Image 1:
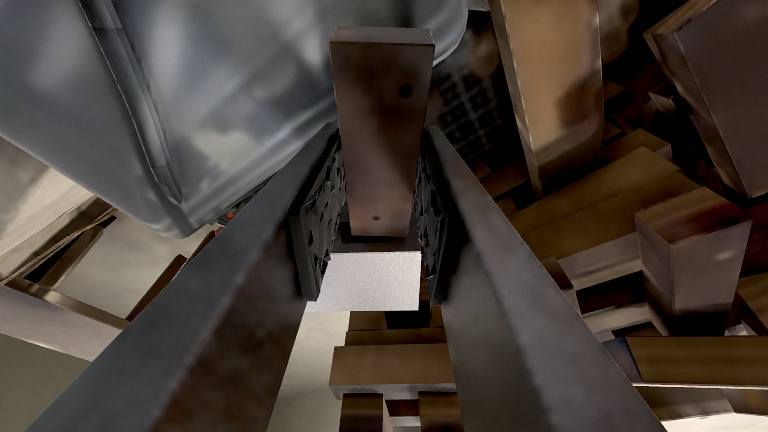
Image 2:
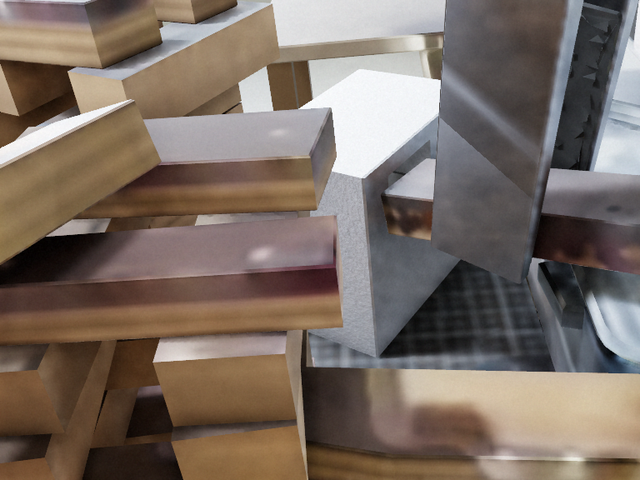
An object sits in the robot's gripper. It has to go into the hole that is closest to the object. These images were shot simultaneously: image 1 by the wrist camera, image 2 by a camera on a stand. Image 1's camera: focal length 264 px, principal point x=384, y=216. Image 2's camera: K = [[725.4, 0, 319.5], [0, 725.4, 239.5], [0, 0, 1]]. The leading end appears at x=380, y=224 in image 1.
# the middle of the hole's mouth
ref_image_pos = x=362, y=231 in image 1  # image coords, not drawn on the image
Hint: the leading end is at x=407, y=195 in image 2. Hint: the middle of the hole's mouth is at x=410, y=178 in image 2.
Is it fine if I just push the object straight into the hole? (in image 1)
No. Tilt the object's back end 3° to the left and 10° away from the viewer, pivoting on its leading end. Move the object 8 mm to the left. Then push it straight in.
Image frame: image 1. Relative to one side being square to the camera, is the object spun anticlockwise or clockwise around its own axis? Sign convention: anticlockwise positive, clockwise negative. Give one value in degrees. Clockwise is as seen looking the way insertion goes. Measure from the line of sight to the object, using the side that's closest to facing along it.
-1
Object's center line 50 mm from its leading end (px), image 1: x=381, y=107
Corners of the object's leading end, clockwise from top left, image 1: x=354, y=213, x=406, y=214, x=407, y=237, x=351, y=235
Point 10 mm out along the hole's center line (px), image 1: x=360, y=213
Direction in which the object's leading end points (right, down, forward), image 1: [-0.02, 0.66, 0.75]
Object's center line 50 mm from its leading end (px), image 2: x=592, y=217
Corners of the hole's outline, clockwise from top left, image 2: x=387, y=176, x=430, y=138, x=431, y=180, x=390, y=219
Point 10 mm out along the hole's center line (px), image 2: x=443, y=185
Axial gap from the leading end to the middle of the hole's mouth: 3 mm
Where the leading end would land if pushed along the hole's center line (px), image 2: x=397, y=193
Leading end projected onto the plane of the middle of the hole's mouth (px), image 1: x=380, y=230
